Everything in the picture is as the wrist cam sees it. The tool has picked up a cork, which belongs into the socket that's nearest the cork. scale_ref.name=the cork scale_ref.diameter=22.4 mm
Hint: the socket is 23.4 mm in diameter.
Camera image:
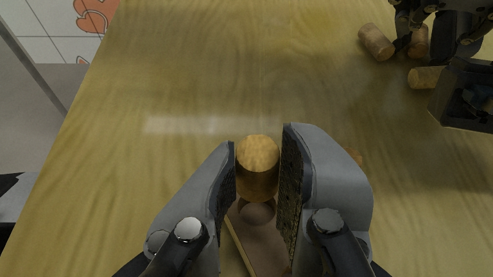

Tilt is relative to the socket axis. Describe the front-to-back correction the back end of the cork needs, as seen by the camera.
Leaning away from the camera
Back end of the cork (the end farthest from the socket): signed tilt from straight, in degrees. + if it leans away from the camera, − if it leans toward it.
-6°
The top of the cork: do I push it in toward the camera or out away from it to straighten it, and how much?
Out away from the camera, 6 degrees
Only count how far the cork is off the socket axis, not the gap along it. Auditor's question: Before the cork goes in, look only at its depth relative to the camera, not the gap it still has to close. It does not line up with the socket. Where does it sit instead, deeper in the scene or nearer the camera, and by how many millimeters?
Nearer the camera, 3.7 mm
